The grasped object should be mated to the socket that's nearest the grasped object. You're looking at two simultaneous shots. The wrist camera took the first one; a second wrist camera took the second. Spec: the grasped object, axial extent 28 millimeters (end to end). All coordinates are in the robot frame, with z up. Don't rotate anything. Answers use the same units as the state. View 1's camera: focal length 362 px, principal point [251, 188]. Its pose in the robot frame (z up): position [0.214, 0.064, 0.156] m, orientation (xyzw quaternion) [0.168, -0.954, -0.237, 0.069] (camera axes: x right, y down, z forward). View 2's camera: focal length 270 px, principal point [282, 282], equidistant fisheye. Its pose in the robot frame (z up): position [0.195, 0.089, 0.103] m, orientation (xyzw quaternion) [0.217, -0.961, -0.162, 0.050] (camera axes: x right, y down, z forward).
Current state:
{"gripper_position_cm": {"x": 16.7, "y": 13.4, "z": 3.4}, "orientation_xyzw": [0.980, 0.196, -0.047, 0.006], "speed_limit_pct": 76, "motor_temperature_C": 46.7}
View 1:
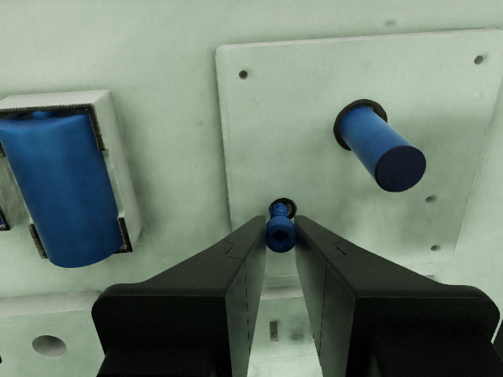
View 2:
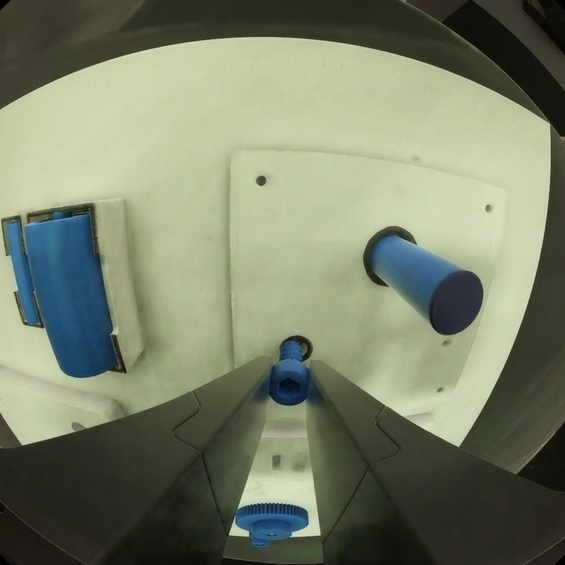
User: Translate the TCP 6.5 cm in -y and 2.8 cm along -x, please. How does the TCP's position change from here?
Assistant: {"x": -2.8, "y": -6.5, "z": 0.0}
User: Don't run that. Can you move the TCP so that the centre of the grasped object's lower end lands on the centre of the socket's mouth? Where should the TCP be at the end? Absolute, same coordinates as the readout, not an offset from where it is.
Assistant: {"x": 16.5, "y": 13.4, "z": 3.2}
